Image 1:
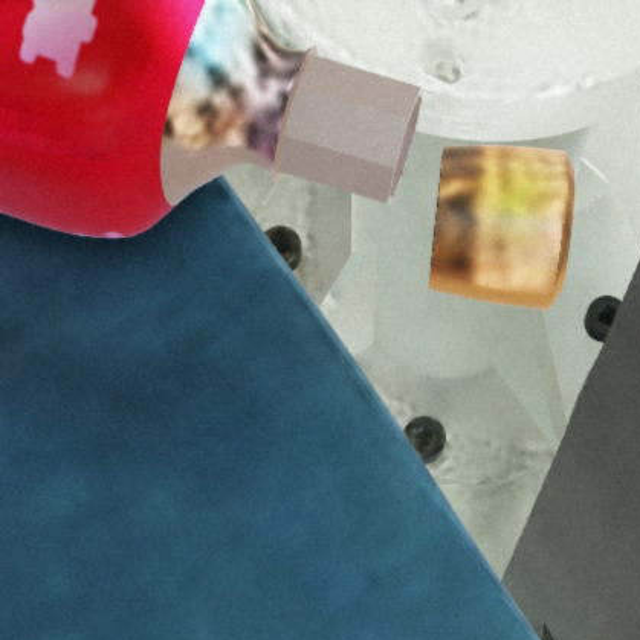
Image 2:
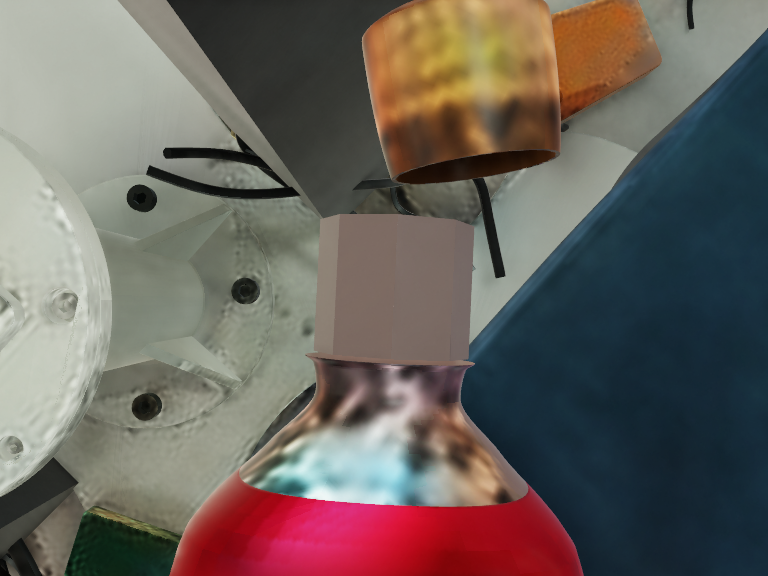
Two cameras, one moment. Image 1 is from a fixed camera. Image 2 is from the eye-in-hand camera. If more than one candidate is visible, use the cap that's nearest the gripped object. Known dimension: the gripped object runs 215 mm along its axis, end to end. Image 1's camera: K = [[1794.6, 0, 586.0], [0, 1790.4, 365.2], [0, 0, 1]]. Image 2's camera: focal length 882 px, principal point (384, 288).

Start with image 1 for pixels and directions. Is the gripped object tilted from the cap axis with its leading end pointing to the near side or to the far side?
near side
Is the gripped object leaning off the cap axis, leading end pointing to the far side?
no
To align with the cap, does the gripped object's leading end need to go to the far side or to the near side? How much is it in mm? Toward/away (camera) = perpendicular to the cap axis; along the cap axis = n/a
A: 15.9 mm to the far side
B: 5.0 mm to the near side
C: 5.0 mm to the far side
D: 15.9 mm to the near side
B
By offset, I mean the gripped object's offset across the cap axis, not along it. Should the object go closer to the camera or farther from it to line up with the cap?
Closer
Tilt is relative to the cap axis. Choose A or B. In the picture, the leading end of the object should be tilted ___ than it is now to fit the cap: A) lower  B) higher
B
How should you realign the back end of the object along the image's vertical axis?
Tilt it down
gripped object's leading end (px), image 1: (406, 146)
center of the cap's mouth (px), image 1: (435, 217)
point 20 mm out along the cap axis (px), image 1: (331, 206)
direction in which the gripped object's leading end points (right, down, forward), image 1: [0.96, 0.29, 0.04]
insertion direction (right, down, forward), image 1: [0.99, 0.10, 0.10]
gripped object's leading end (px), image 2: (397, 222)
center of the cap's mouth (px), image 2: (475, 167)
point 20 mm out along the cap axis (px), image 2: (492, 289)
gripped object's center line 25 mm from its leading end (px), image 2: (389, 376)
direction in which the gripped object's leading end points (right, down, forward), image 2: [0.05, -1.00, 0.02]
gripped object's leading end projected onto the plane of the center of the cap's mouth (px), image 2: (391, 179)
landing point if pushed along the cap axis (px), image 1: (442, 151)
